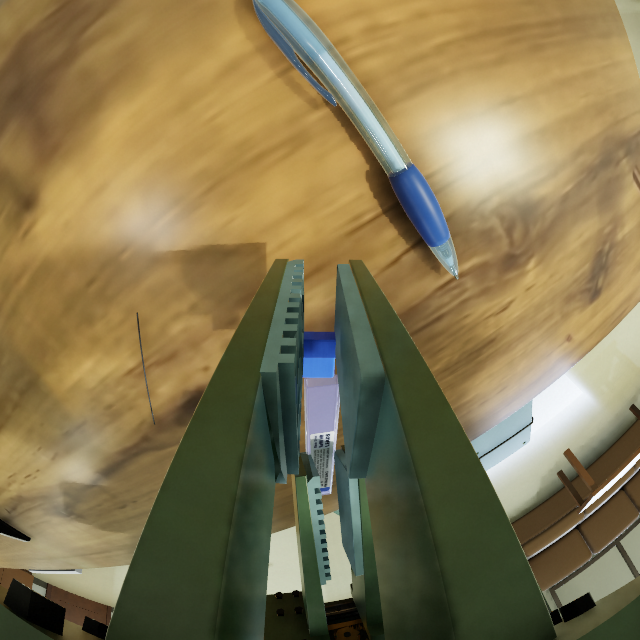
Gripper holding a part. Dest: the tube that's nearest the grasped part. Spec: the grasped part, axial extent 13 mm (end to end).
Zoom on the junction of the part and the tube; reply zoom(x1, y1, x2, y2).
zoom(260, 320, 370, 430)
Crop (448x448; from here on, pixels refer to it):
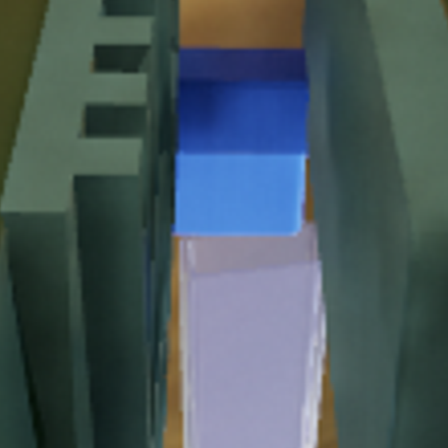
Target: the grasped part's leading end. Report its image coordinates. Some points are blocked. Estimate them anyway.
[233, 221]
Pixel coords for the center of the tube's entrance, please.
[254, 249]
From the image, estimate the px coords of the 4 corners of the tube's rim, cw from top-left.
[185, 239], [313, 225], [324, 258], [193, 274]
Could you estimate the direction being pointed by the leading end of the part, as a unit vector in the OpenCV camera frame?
[-0.02, 0.89, 0.46]
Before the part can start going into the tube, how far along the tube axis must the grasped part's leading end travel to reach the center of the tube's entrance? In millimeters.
4.2 mm
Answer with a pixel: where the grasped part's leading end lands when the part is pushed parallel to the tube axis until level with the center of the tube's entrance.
[233, 265]
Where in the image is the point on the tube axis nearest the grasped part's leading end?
[255, 205]
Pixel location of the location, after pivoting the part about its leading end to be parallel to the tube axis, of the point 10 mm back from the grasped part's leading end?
[234, 105]
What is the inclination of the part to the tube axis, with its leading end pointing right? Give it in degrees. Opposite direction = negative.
-0.2
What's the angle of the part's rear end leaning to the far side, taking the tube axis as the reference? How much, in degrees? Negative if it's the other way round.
4.2
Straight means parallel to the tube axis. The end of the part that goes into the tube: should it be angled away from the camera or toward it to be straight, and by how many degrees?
Away from the camera, 4.2°
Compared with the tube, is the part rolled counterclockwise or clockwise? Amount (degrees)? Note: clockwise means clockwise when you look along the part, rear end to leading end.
10.2° clockwise
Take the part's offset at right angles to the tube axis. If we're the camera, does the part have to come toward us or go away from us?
away from us
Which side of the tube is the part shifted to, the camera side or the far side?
The camera side, 1.7 mm.
